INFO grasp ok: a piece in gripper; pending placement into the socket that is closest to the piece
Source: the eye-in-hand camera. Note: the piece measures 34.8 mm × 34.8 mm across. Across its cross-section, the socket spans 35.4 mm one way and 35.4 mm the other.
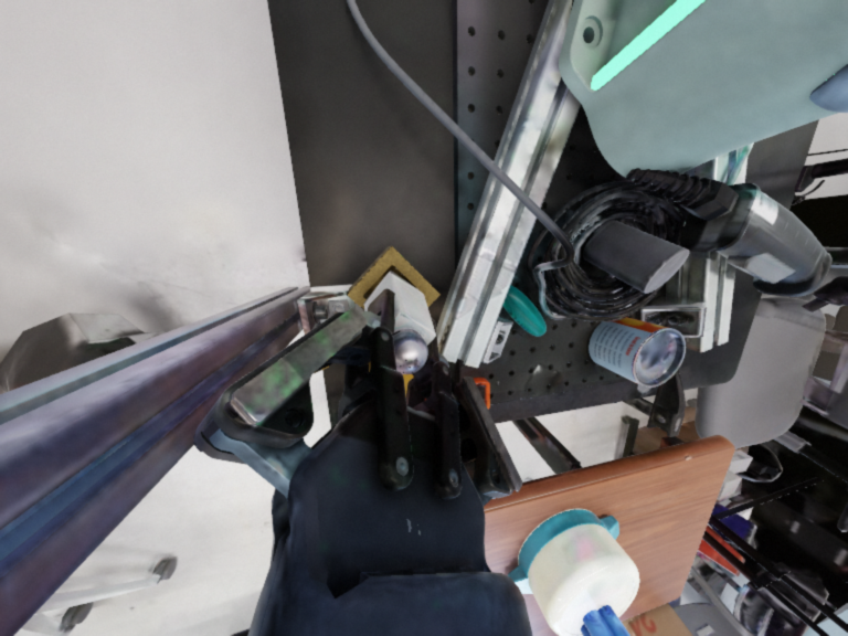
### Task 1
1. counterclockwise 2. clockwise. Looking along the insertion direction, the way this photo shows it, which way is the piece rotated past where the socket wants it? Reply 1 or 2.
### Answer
1
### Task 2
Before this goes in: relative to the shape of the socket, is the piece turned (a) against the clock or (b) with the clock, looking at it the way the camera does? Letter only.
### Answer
a
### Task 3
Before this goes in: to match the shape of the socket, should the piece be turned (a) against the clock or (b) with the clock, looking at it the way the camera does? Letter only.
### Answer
b
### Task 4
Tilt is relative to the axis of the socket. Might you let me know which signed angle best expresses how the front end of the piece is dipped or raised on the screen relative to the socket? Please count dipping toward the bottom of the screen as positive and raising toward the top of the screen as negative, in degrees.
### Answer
-16°
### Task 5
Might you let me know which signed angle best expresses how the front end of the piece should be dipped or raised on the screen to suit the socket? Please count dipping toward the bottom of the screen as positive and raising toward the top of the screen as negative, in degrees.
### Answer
+16°
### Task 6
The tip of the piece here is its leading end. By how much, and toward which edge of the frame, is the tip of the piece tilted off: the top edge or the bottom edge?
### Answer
16° toward the top edge
